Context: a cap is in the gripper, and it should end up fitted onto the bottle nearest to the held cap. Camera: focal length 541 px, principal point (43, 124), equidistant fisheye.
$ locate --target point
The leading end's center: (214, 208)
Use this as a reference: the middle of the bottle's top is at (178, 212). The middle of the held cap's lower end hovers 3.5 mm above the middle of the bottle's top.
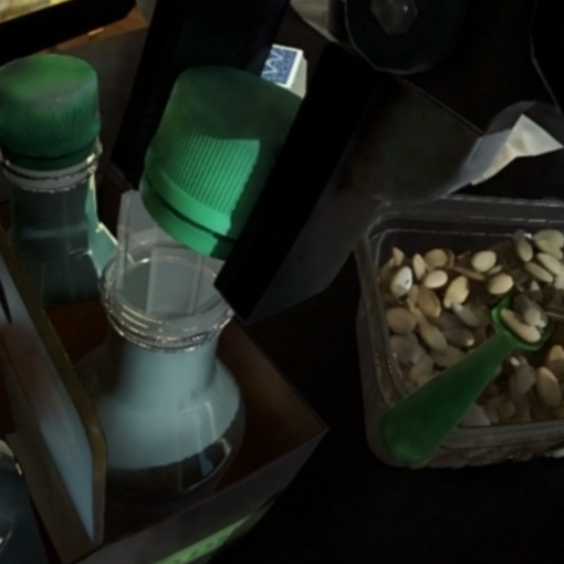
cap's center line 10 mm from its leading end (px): (239, 155)
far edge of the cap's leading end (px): (215, 169)
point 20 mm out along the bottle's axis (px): (188, 105)
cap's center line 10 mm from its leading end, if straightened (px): (221, 155)
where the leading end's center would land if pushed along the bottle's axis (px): (211, 225)
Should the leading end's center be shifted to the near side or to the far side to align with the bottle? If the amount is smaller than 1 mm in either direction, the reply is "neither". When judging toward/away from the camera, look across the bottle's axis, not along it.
far side
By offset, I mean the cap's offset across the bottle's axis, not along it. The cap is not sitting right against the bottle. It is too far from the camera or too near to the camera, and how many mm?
Too near to the camera, by 2 mm.
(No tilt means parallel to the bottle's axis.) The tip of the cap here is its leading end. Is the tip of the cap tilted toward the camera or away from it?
toward
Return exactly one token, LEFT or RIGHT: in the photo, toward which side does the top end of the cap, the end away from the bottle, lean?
RIGHT
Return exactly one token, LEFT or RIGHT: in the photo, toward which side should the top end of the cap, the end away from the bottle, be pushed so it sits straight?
LEFT
